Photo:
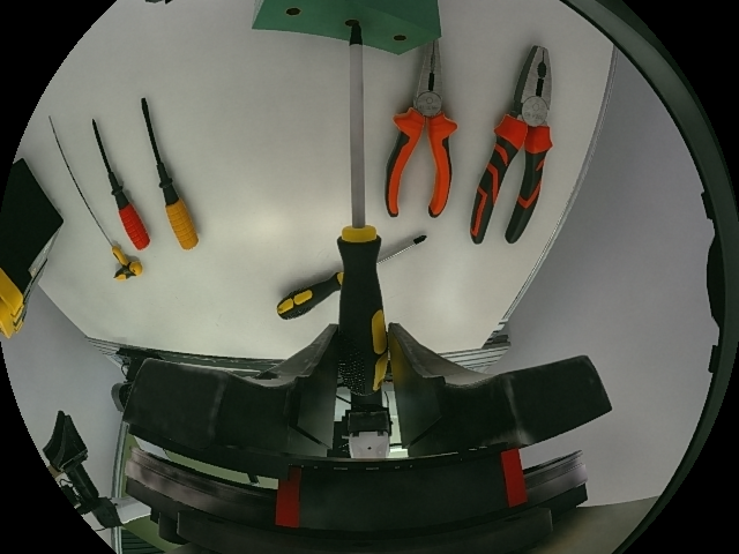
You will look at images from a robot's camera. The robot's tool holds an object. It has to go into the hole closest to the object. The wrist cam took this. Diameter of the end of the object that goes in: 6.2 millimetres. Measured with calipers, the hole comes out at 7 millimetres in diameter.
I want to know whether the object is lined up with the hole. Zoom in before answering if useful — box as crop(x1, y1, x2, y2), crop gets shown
crop(320, 0, 440, 120)
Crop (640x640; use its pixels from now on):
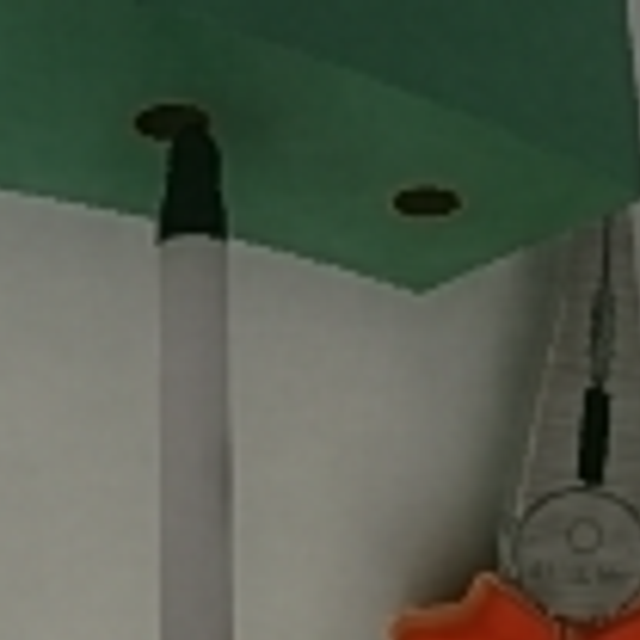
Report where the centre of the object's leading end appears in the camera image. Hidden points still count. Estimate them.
[192, 124]
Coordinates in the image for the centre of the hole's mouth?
[172, 122]
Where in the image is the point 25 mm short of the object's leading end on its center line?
[193, 349]
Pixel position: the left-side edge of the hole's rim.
[133, 124]
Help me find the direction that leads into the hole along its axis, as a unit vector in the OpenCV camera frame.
[-0.02, -0.92, -0.39]
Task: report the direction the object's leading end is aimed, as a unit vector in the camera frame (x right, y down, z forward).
[-0.01, -0.92, -0.39]
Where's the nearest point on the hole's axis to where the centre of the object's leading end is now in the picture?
[172, 146]
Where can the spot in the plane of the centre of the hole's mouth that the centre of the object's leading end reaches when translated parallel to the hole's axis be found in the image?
[191, 101]
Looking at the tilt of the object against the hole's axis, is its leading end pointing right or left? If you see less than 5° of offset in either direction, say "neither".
neither
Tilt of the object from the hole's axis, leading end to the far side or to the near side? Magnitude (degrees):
1° to the near side
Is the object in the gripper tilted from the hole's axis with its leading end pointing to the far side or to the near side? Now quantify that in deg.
1° to the near side
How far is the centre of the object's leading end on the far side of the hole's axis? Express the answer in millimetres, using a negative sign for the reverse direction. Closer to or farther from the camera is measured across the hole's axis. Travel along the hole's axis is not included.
-4.0
